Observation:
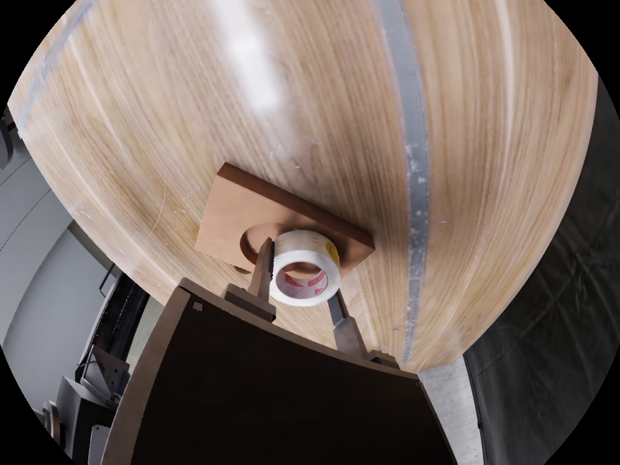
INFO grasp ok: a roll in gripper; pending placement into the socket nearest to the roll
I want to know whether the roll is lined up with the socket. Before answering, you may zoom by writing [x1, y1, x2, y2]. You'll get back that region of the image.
[200, 160, 400, 360]
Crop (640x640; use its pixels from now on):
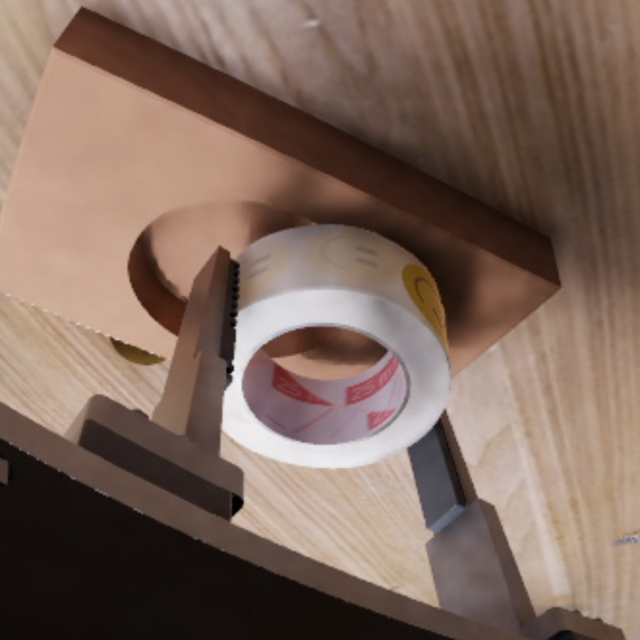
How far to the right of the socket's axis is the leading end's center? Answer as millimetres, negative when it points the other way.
25.8
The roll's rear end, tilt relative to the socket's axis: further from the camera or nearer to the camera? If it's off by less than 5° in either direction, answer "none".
Nearer
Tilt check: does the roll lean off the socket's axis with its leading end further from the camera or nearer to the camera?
Further
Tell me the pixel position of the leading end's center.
(329, 318)
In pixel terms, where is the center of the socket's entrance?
(244, 288)
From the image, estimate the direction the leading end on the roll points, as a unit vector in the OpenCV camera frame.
[0.01, -0.53, 0.85]
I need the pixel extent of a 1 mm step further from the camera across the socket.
2.2
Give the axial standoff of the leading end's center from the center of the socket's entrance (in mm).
7.8 mm
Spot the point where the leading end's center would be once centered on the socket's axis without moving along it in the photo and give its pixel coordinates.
(240, 308)
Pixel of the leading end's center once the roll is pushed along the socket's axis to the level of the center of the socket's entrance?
(330, 298)
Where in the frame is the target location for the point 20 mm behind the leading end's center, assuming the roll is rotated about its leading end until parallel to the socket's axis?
(325, 375)
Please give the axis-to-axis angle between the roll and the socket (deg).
12°
